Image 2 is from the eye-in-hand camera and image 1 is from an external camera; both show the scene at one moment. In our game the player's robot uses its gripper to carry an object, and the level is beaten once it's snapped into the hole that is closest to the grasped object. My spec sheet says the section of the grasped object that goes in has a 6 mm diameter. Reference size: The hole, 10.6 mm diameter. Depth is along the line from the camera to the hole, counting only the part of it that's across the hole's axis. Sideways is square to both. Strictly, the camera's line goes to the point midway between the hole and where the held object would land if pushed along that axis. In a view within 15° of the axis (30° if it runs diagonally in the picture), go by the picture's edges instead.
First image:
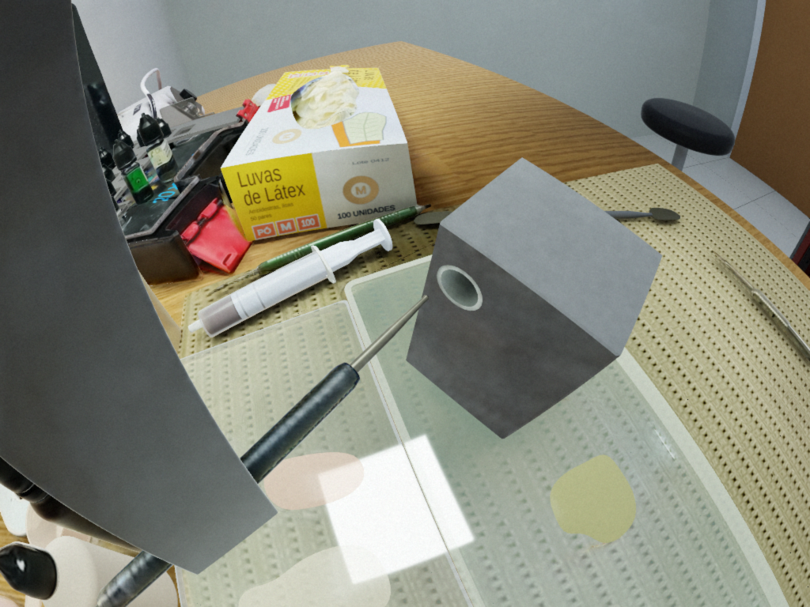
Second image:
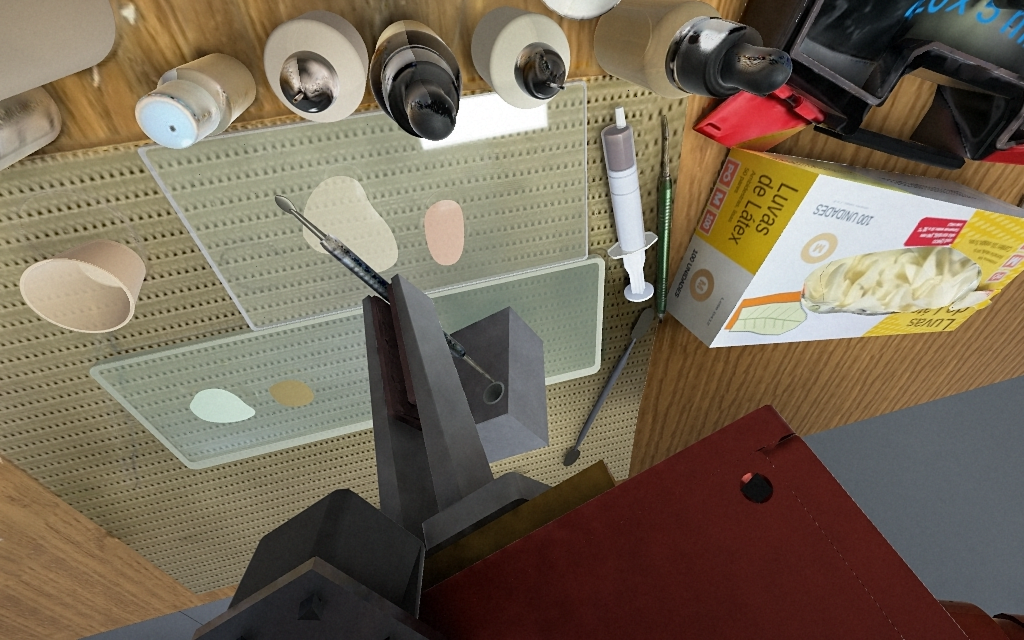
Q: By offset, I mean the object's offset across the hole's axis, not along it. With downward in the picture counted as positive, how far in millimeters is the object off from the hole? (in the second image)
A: -4 mm
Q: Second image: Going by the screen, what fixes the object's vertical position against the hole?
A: Bring it lower
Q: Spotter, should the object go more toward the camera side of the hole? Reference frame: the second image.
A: No
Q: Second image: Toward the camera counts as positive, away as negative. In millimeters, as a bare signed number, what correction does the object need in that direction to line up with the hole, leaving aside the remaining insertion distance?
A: -2
